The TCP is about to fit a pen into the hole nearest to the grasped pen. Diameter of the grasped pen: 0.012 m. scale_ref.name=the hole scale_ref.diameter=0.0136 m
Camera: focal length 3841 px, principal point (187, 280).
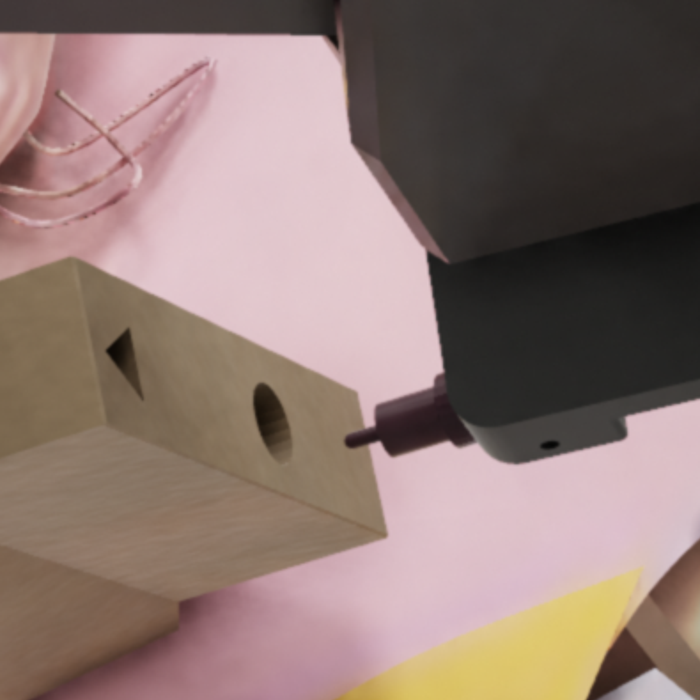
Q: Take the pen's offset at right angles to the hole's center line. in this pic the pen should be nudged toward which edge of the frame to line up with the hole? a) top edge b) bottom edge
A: a
